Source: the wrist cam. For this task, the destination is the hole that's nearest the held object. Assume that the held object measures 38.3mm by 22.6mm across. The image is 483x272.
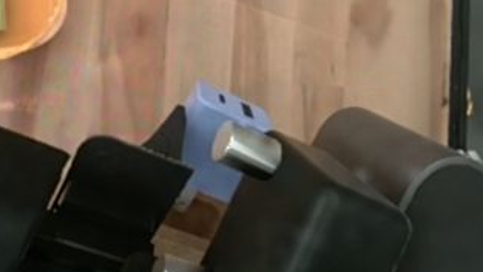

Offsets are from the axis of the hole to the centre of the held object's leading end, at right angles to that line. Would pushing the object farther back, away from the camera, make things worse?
Yes

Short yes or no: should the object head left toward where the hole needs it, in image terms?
No
